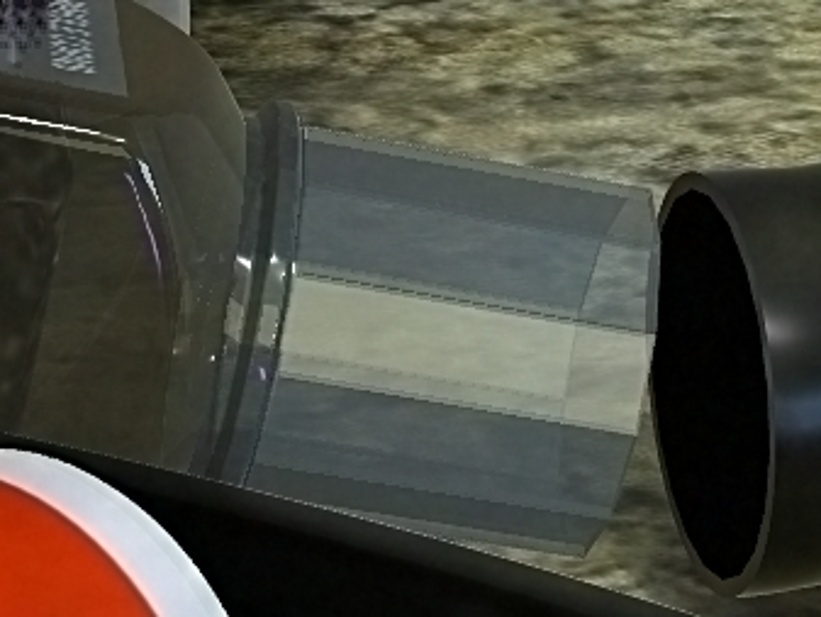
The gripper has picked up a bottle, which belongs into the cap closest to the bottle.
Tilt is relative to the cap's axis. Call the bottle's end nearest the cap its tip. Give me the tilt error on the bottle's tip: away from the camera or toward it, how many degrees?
Toward the camera, 2°
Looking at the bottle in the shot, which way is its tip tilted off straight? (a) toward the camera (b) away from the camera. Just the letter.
a
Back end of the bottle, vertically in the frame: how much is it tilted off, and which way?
15°, up
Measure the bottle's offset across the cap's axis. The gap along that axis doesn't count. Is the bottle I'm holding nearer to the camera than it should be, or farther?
It's nearer than it should be.
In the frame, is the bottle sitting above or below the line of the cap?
Above
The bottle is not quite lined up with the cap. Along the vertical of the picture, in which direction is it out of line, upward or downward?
Upward
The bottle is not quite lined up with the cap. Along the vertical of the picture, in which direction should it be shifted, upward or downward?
Downward
